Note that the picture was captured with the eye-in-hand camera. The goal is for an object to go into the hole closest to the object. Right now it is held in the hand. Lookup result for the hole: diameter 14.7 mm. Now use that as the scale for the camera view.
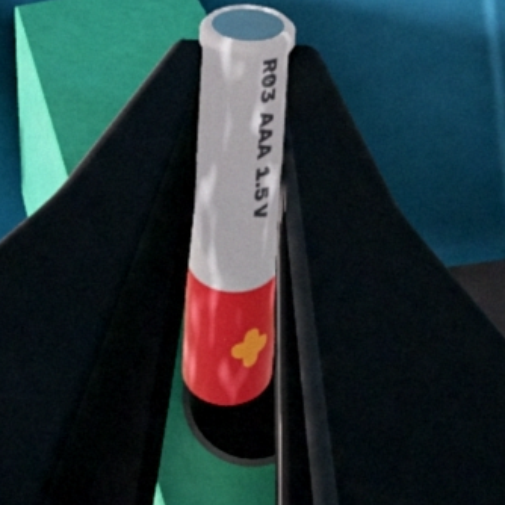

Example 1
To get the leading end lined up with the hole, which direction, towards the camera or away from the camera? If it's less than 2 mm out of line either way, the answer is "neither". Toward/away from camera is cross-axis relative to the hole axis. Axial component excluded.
neither
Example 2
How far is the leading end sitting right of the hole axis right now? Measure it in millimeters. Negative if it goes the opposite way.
-3.1
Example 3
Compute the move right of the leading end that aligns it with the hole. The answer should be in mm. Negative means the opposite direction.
+3.1
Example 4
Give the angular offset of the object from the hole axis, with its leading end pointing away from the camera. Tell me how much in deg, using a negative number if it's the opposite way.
-12
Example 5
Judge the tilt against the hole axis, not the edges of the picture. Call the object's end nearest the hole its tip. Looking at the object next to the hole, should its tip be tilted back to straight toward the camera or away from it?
Its tip should be tilted back away from the camera.
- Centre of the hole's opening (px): (252, 392)
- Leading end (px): (226, 379)
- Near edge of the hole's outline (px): (248, 459)
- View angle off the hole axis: 35°
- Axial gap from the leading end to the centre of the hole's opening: 2.1 mm
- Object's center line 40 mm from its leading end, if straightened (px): (244, 103)
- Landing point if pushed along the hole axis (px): (225, 392)
